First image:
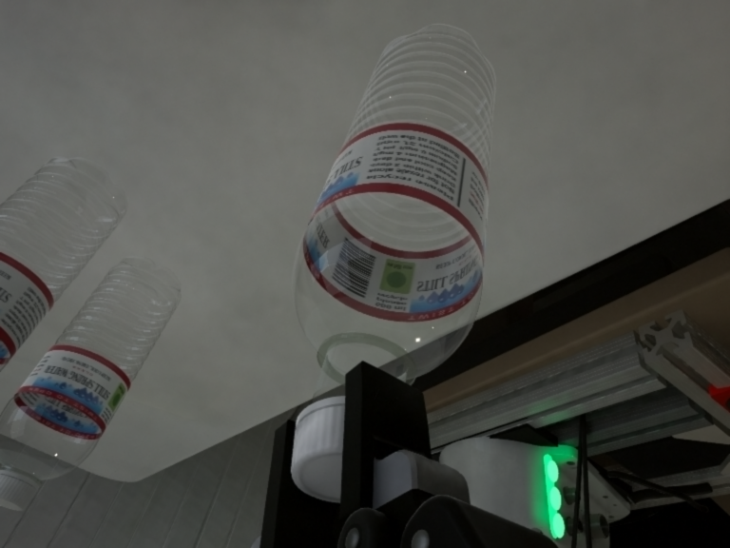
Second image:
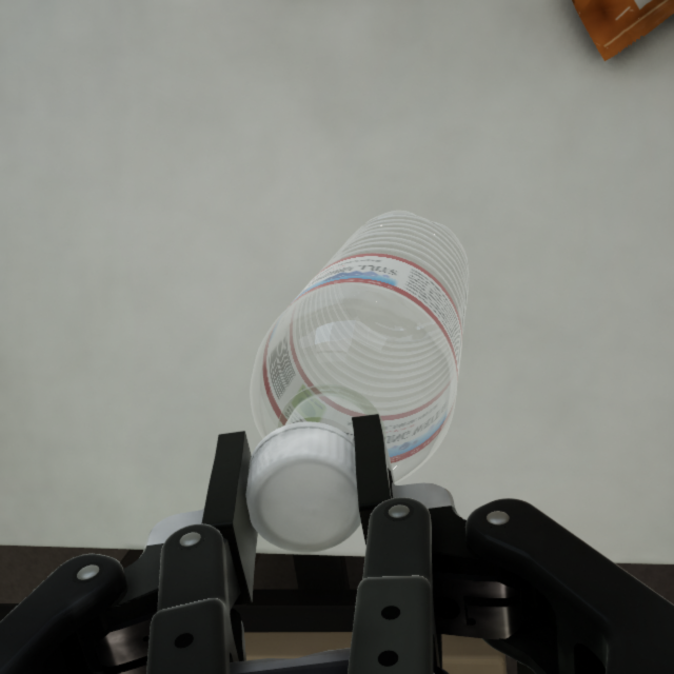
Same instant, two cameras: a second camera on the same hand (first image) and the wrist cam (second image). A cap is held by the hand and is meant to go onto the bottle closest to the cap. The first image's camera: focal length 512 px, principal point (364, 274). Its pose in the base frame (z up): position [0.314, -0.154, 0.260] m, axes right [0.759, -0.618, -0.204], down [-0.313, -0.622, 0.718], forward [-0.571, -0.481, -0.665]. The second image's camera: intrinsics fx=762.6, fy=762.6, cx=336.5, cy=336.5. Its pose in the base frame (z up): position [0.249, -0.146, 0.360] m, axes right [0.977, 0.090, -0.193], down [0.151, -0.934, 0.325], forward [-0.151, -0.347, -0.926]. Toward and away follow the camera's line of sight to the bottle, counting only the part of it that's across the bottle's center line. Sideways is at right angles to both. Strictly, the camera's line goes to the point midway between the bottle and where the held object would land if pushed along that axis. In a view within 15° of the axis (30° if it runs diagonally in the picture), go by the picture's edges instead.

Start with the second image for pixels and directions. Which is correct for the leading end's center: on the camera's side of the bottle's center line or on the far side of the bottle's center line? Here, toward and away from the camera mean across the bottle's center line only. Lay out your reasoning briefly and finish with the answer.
The second image: leading end at (306, 471), bottle at (330, 437)
The first image: leading end at (347, 427), bottle at (365, 367)
Let g be the gap along the axis, d the offset away from the second image's camera, and s the offset to the right in the second image
s ≈ -1.9 mm
In the second image it looks 10.1 mm out along the axis: 0.49 g + 0.87 d + 0.01 s = 10.1
In the first image it looks 16.7 mm out along the axis: 0.85 g + 0.46 d - 0.26 s = 16.7
Solving: g = 18.4 mm, d = 1.3 mm
So: Far side
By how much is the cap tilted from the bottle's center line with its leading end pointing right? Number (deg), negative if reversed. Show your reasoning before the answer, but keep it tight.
Leading end at (306, 471)
10 mm back along its center line: (306, 494)
If it were straight, that would be at (297, 492)
The difference has a component of 9.4 px right
At about 4.27 px/mm, that's 9.4 / 4.27 = 2.2 mm
Its back end leans asin(2.2 / 10) = 13° that way, so its leading end points left
So: -13
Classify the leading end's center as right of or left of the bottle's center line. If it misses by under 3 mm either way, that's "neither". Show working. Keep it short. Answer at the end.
Leading end at (306, 471), bottle at (330, 437)
Gap along the axis ≈ 18.3 mm
Pushed straight on, it lands at (322, 438)
Its miss has a component of 7.0 px left
Scale that way ≈ 3.73 px/mm
Offset = 7.0 / 3.73 = 1.9 mm
So: neither
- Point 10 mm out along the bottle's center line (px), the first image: (358, 397)
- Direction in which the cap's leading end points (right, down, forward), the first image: [0.01, -0.65, 0.76]
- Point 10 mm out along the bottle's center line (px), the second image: (322, 454)
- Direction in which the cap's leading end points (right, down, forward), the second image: [-0.02, -0.38, 0.92]
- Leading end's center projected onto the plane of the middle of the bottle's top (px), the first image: (361, 370)
